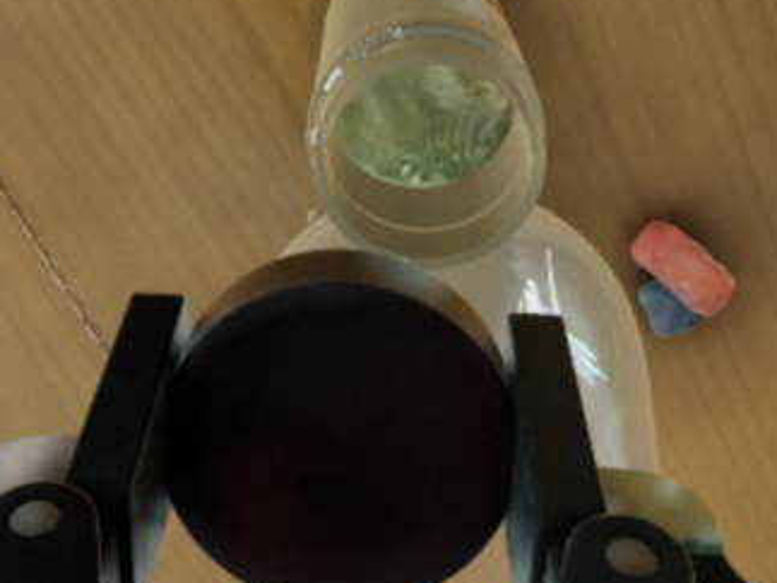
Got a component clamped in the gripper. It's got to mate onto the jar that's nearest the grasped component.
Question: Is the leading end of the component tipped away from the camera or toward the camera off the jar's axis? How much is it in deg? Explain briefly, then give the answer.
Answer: Leading end at (341, 406)
10 mm back along its center line: (338, 446)
If it were straight, that would be at (338, 453)
The difference has a component of 6.9 px toward the camera
At about 6.89 px/mm, that's 6.9 / 6.89 = 1.0 mm
Its back end leans asin(1.0 / 10) = 6° that way, so its leading end points away from the camera
So: away, 6°
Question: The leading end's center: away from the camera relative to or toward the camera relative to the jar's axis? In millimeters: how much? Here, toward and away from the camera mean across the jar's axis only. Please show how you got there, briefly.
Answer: Leading end at (341, 406), jar at (428, 165)
Gap along the axis ≈ 45.2 mm
Pushed straight on, it lands at (349, 251)
Its miss has a component of 85.2 px away from the camera
Scale that way ≈ 5.47 px/mm
Offset = 85.2 / 5.47 = 15.6 mm
So: away, 15.6 mm
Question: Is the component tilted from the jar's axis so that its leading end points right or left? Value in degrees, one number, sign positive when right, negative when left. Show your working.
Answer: Leading end at (341, 406)
10 mm back along its center line: (338, 446)
If it were straight, that would be at (338, 453)
The difference has a component of 0.2 px left
At about 8.16 px/mm, that's 0.2 / 8.16 = 0.0 mm
Its back end leans asin(0.0 / 10) = 0° that way
So: 0
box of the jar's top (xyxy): [312, 53, 544, 268]
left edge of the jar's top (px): (311, 167)
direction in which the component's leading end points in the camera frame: [0.05, -0.24, 0.97]
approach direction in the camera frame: [0.04, -0.33, 0.94]
